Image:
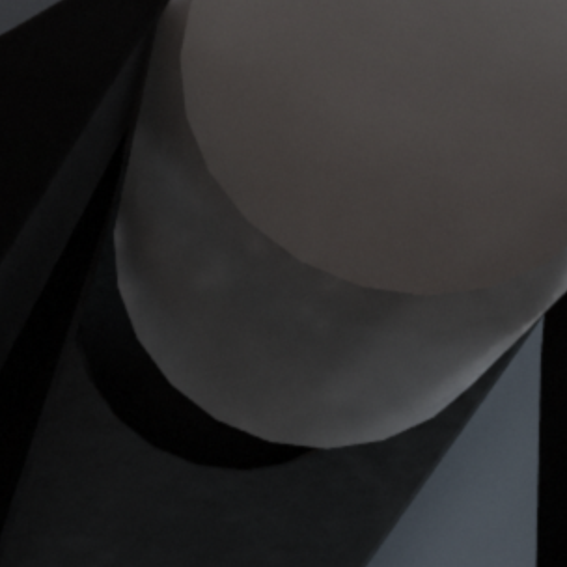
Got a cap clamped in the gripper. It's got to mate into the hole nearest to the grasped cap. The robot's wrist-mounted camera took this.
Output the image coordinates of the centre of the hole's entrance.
(253, 277)

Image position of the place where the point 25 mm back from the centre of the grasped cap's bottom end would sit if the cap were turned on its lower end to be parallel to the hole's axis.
(360, 175)

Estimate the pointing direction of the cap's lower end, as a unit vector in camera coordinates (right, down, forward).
[-0.19, 0.46, 0.87]

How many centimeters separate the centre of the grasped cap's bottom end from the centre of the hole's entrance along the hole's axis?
Can't tell exactly when looking along the axis: about 2.90 to 4.60 cm. A look from the side would help.

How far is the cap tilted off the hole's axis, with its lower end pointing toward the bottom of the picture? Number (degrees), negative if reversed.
13

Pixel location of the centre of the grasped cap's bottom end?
(323, 236)

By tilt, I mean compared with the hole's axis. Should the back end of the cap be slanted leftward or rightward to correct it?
It should be slanted leftward.

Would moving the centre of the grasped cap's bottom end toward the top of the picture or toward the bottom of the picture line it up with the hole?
Up

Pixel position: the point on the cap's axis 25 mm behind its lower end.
(397, 101)

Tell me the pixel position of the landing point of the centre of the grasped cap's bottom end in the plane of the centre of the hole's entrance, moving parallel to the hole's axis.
(289, 293)

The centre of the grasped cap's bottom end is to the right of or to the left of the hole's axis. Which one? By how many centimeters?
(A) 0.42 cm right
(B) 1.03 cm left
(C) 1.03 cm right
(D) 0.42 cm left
A

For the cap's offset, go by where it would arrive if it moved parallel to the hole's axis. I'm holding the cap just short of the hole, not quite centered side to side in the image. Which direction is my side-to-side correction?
Leftward.
